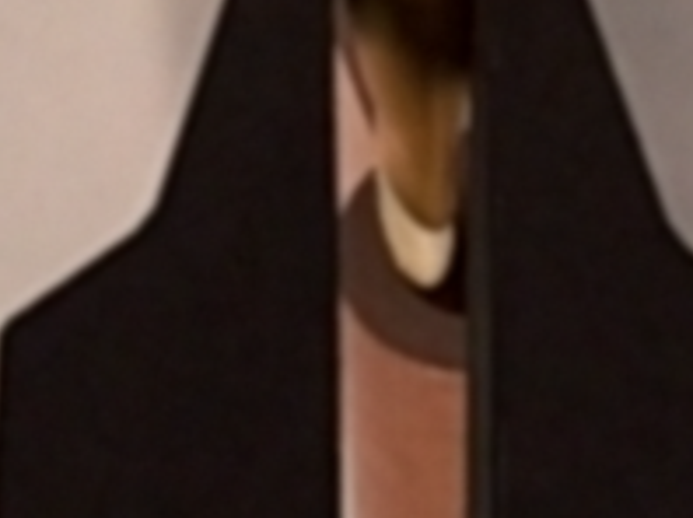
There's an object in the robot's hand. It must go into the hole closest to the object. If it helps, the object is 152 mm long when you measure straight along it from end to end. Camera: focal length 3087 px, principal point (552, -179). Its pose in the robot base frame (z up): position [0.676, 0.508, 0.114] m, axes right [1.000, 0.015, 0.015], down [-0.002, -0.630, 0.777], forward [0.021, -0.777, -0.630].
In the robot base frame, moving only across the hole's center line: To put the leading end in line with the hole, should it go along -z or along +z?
-z

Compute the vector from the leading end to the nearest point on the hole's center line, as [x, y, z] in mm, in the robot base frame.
[3.1, 0.0, -4.2]

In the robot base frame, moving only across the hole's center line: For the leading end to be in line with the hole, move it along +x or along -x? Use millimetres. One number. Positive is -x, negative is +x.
-3

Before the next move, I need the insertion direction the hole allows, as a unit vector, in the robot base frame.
[0.00, -1.00, 0.00]

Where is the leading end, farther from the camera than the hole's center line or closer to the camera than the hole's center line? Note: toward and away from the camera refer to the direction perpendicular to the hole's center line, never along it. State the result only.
closer

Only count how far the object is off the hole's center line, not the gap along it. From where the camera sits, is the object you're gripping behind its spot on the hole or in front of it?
In front
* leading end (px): (413, 263)
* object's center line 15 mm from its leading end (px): (413, 105)
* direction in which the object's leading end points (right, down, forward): [-0.03, 0.61, 0.79]
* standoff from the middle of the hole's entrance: 5 mm
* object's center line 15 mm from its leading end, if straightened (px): (407, 99)
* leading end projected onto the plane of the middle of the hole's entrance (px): (416, 316)
